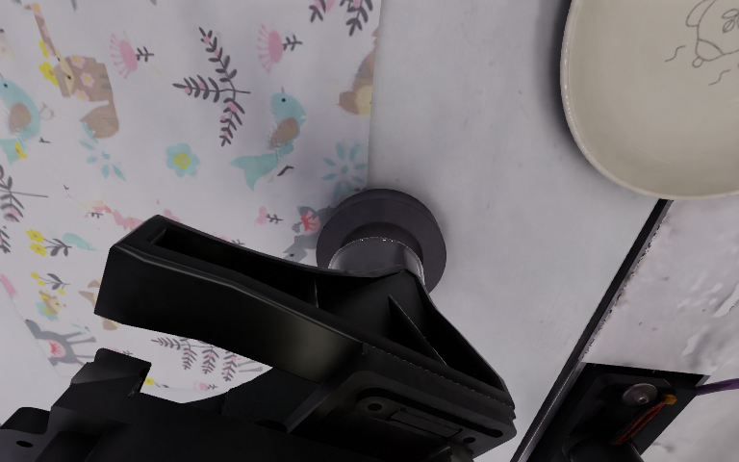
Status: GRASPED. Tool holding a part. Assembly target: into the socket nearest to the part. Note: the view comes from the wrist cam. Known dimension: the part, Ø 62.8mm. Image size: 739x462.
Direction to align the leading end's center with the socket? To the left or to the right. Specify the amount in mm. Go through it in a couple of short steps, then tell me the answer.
Leading end at x=375, y=275, socket at x=380, y=260
Gap along the axis ≈ 31.5 mm
Pushed straight in, it lands at x=376, y=252
Its miss has a component of 3.9 px to the left
Scale that way ≈ 1.3 px/mm
Offset = 3.9 / 1.3 = 3.0 mm
=> 3.0 mm right
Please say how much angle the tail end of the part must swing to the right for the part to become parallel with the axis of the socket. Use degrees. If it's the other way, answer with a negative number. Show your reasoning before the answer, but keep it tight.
Leading end at x=375, y=275
10 mm back along its center line: x=375, y=286
If it were straight, that would be at x=374, y=284
The difference has a component of 0.7 px to the right
At about 1.58 px/mm, that's 0.7 / 1.58 = 0.4 mm
Its tail end leans asin(0.4 / 10) = 2° that way, so its leading end points to the left
=> -2
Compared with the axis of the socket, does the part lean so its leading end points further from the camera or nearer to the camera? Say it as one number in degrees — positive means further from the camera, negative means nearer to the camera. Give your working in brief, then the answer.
Leading end at x=375, y=275
10 mm back along its center line: x=375, y=286
If it were straight, that would be at x=374, y=284
The difference has a component of 1.6 px further from the camera
At about 1.29 px/mm, that's 1.6 / 1.29 = 1.2 mm
Its tail end leans asin(1.2 / 10) = 7° that way, so its leading end points nearer to the camera
=> -7
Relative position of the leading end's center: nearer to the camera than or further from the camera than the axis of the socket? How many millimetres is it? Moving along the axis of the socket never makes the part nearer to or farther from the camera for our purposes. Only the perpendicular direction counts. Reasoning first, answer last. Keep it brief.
Leading end at x=375, y=275, socket at x=380, y=260
Gap along the axis ≈ 31.5 mm
Pushed straight in, it lands at x=376, y=252
Its miss has a component of 8.5 px nearer to the camera
Scale that way ≈ 1.12 px/mm
Offset = 8.5 / 1.12 = 7.6 mm
=> 7.6 mm nearer
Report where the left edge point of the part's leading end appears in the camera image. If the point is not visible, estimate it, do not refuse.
x=328, y=274
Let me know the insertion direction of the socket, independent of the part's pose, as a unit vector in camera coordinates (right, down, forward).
[0.06, -0.43, 0.90]
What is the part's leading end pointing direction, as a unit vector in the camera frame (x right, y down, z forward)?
[0.02, -0.54, 0.84]
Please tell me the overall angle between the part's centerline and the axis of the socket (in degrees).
7
